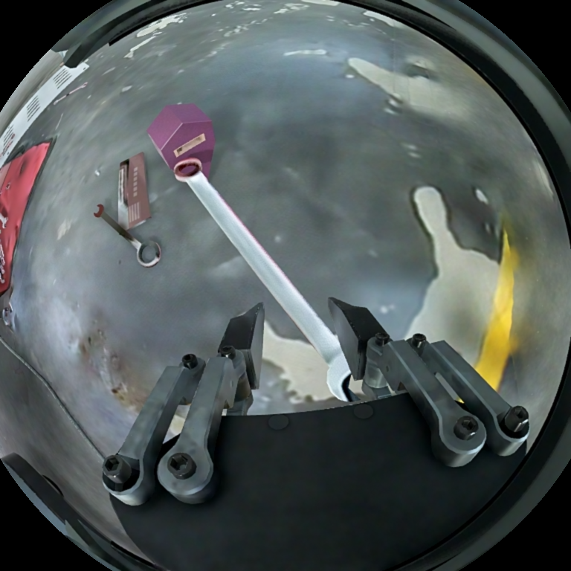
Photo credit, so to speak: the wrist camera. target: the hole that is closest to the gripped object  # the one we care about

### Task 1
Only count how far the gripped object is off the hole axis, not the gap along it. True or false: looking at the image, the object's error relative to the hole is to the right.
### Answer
False
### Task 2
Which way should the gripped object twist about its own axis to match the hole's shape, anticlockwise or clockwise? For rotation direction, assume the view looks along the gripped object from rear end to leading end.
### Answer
Anticlockwise
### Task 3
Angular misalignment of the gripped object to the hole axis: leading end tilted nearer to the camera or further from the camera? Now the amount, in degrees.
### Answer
Further, 9.0°
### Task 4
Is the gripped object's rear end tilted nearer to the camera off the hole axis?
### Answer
Yes
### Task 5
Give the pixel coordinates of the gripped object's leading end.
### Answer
(182, 162)
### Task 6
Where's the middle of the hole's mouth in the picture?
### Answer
(189, 145)
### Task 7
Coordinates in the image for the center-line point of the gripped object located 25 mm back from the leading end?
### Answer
(194, 177)
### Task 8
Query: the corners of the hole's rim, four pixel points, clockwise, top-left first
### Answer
(176, 149), (201, 135), (202, 140), (178, 155)
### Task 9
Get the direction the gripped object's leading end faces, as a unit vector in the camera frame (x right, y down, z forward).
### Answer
[-0.62, -0.77, 0.17]
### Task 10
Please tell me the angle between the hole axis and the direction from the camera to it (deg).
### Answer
47.3°
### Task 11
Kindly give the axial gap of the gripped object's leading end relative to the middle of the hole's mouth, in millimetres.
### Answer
12 mm
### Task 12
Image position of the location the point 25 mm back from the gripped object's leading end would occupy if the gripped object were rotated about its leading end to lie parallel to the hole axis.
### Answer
(196, 180)
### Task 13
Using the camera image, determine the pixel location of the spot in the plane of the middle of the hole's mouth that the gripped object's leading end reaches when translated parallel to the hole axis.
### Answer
(176, 154)
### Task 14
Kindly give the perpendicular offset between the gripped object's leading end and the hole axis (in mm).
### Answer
14 mm
